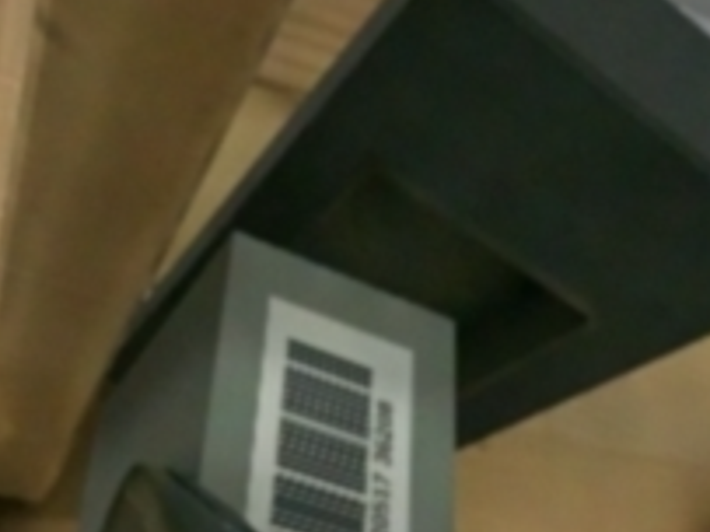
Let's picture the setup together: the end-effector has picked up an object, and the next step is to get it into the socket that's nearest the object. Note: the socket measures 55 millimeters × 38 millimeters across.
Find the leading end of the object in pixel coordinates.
(262, 367)
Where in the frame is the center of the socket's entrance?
(381, 320)
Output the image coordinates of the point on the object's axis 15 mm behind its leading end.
(253, 451)
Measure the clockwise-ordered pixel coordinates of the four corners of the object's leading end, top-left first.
(236, 224), (456, 320), (280, 469), (100, 407)
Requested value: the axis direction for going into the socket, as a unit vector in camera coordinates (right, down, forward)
[0.38, -0.83, 0.42]
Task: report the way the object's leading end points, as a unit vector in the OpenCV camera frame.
[0.09, -0.86, 0.50]
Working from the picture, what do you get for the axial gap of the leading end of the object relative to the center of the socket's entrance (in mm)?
16.4
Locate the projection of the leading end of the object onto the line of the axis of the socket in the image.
(345, 403)
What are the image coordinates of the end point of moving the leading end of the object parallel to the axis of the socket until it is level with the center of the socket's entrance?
(301, 287)
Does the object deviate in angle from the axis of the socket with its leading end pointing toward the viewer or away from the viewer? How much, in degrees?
7° away
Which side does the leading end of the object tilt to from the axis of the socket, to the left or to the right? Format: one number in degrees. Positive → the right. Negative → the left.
-16
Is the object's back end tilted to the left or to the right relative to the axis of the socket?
right
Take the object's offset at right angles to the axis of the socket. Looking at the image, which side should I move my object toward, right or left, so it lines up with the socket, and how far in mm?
Right, 13.8 mm
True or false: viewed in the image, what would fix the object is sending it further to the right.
True
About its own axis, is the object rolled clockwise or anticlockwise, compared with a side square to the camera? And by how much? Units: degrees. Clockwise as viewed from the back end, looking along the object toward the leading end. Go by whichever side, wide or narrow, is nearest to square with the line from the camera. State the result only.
24° clockwise
